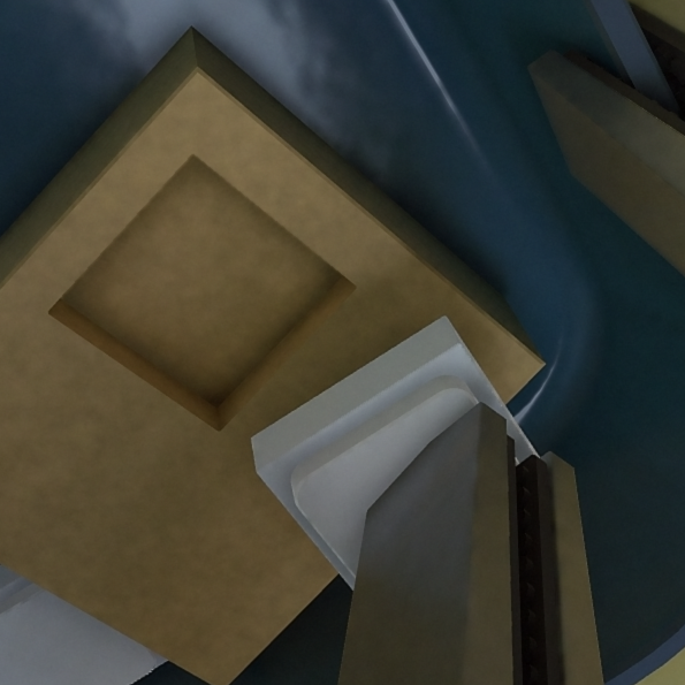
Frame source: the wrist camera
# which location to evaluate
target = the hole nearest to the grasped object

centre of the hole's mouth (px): (206, 299)
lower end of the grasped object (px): (406, 456)
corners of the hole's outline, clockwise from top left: (192, 153), (357, 287), (219, 432), (46, 312)
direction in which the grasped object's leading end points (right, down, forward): [-0.27, -0.40, 0.87]
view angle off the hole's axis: 23°
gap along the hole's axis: 0.032 m
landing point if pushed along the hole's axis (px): (372, 359)
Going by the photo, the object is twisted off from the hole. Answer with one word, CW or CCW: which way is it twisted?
CW
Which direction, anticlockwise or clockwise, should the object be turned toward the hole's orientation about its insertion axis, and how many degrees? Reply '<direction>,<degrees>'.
anticlockwise,15
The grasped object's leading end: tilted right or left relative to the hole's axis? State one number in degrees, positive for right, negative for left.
0
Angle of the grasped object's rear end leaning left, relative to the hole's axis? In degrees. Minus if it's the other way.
0
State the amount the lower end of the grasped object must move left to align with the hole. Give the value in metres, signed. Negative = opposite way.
+0.023
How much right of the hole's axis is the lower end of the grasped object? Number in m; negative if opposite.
+0.023
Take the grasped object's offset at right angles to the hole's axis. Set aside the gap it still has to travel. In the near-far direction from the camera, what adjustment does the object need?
Move it nearer the camera.
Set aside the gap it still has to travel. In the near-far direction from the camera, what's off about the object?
It's too far from the camera.
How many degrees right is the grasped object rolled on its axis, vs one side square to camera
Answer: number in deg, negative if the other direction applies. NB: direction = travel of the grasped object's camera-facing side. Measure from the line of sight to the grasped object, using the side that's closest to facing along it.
-14
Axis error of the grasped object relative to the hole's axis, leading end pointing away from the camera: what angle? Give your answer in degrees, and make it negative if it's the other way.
0
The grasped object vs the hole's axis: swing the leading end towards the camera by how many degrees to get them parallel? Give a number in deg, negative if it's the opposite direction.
0
